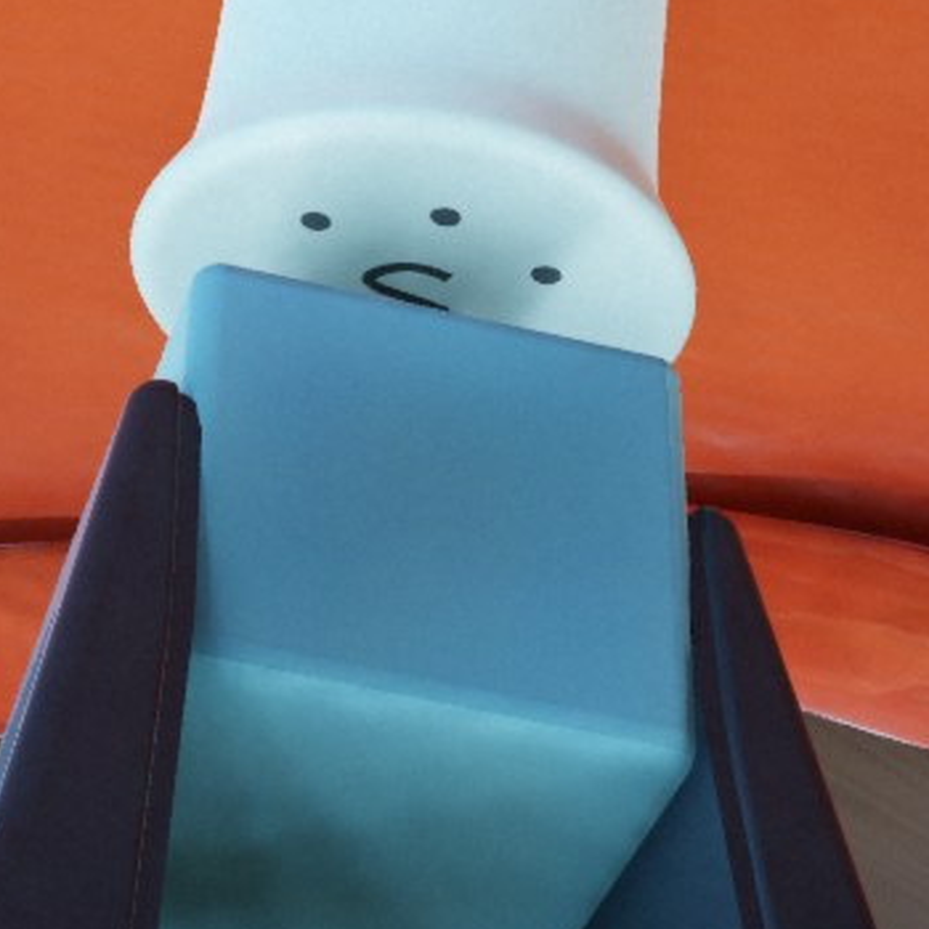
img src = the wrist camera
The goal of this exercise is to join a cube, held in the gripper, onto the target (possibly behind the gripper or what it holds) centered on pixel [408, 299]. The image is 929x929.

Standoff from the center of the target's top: 0.0102 m
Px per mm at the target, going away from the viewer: 10.9

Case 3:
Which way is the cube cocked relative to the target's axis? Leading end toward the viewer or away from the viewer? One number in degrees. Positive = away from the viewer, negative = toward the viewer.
+7.4

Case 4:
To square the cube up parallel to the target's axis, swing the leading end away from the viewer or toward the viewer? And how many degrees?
Toward, 7.4°
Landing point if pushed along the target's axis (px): (399, 275)
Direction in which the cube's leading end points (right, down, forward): [0.05, -0.68, 0.73]
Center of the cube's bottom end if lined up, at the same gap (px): (386, 469)

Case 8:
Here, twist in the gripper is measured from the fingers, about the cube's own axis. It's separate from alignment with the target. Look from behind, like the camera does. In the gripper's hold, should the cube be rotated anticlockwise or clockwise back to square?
It should be rotated clockwise by 1.7 degrees.

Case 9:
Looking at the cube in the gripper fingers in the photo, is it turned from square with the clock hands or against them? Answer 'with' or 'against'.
against
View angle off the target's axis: 56.2°
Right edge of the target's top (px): (693, 338)

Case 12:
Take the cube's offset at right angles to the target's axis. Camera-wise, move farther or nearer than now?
Farther

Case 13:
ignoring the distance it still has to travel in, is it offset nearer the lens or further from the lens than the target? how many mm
nearer the lens, 2.0 mm

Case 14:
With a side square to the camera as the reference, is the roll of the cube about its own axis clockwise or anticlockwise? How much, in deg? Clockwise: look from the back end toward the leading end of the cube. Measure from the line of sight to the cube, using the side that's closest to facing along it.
Clockwise, 15.1°
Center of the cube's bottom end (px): (376, 446)
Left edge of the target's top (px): (126, 260)

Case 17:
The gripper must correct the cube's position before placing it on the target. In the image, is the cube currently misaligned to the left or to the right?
To the left

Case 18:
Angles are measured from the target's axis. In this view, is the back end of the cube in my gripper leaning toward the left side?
No

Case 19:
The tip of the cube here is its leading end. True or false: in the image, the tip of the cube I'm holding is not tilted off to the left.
False
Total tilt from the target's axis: 8.7°
